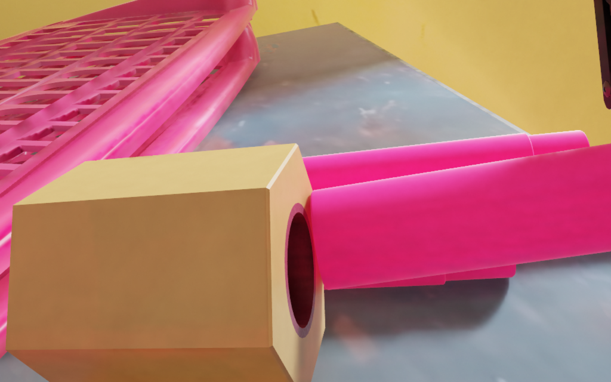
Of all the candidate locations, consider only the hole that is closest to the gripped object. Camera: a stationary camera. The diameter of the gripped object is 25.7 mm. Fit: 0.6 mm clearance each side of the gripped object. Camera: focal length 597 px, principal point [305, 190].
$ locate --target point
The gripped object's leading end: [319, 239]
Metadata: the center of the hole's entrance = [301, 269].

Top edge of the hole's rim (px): [299, 212]
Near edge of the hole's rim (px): [287, 271]
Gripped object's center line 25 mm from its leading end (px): [417, 225]
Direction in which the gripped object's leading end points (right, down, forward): [-0.98, 0.15, 0.12]
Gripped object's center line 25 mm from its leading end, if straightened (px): [418, 235]
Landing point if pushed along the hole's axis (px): [312, 240]
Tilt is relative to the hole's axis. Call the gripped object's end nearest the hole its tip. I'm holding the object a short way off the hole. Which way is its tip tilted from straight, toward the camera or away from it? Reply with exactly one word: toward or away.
toward
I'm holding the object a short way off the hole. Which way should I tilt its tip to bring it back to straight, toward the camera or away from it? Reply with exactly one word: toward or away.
away
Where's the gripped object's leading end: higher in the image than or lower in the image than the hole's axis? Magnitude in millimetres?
7 mm higher
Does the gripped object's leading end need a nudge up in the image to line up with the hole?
No
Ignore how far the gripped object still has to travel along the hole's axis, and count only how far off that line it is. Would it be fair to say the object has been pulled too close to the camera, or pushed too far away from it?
pushed
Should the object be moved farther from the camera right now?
No
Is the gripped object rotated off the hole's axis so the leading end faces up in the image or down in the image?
Down
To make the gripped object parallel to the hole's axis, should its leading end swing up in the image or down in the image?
Up
